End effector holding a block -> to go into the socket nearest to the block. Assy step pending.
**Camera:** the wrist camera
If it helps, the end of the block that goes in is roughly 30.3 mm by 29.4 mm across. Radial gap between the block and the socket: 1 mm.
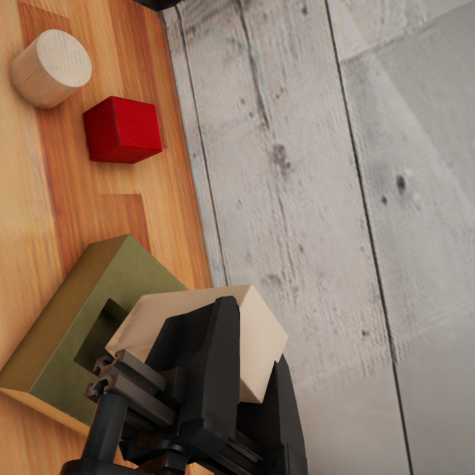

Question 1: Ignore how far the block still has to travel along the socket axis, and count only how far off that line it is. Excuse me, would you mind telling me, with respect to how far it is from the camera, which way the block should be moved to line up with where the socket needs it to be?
Nearer the camera
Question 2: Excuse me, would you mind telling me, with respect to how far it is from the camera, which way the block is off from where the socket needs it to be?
Too far from the camera
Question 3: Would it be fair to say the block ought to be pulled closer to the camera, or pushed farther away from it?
pulled
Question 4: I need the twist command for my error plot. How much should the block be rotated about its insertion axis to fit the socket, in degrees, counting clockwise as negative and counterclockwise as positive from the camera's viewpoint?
8.9°
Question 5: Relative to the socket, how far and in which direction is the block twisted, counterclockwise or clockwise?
It's twisted 8.9° clockwise.
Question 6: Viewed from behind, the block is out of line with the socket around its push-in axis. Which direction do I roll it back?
Counterclockwise
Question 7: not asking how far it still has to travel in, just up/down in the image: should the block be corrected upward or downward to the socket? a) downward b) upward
a
